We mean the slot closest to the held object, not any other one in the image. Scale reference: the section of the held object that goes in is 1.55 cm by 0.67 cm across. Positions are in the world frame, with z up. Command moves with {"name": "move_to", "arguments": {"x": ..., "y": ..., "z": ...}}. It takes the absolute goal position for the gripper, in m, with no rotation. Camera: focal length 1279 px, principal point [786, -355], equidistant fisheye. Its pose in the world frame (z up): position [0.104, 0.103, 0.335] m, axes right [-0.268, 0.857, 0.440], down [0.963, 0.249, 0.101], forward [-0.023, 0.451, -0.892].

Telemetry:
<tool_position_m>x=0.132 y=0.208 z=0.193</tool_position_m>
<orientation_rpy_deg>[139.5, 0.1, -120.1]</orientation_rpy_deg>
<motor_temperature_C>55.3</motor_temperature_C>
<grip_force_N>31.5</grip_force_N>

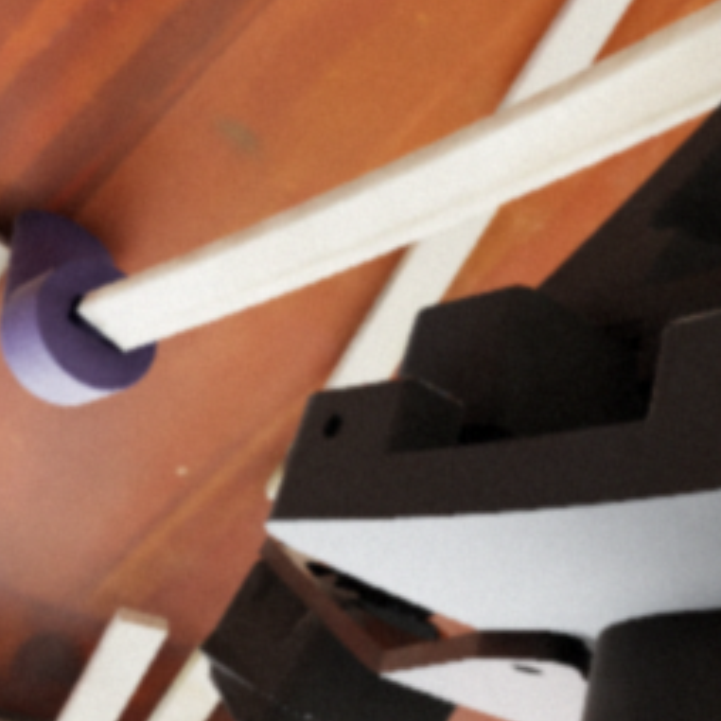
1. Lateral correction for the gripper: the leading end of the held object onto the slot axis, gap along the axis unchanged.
{"name": "move_to", "arguments": {"x": 0.132, "y": 0.208, "z": 0.193}}
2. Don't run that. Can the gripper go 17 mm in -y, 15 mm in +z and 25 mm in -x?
{"name": "move_to", "arguments": {"x": 0.107, "y": 0.191, "z": 0.208}}
